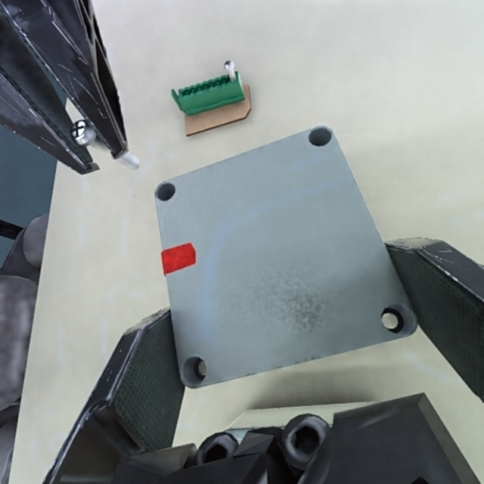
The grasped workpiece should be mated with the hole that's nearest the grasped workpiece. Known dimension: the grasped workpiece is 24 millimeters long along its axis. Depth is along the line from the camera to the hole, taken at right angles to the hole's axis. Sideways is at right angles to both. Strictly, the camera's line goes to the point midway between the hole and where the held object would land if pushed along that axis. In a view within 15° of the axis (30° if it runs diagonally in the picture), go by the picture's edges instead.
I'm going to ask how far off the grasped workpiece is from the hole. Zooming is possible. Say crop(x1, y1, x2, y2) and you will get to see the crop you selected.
crop(40, 70, 180, 210)
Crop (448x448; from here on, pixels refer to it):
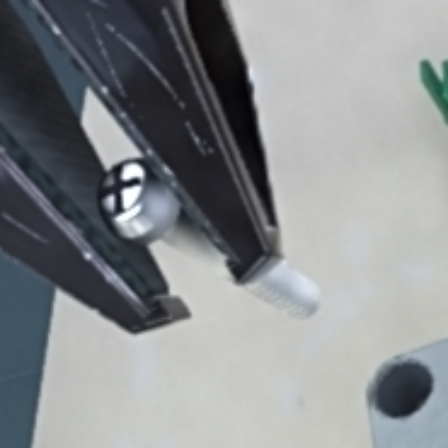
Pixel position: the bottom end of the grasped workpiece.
[307, 302]
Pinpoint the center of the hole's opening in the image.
[402, 388]
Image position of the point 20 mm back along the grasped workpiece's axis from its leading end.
[157, 211]
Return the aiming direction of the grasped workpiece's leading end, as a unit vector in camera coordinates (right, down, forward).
[0.29, 0.13, 0.95]
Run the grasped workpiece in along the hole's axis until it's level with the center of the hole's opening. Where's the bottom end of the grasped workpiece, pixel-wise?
[404, 390]
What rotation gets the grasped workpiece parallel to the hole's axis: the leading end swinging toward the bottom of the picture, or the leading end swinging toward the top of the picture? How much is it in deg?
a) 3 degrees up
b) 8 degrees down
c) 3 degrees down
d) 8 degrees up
b
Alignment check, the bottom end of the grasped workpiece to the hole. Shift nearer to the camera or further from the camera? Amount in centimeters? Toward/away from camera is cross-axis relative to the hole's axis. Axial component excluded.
further, 0.05 cm
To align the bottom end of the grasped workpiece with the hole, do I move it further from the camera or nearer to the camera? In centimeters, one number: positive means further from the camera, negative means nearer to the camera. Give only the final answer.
0.05
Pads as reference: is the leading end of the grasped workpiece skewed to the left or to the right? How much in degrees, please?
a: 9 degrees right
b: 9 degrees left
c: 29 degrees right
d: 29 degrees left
a
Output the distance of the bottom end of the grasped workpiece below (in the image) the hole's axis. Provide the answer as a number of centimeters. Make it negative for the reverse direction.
0.00
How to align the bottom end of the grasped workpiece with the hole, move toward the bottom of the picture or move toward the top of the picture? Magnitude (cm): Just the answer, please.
0.00 cm
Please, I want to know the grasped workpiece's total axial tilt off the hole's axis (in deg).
9 degrees
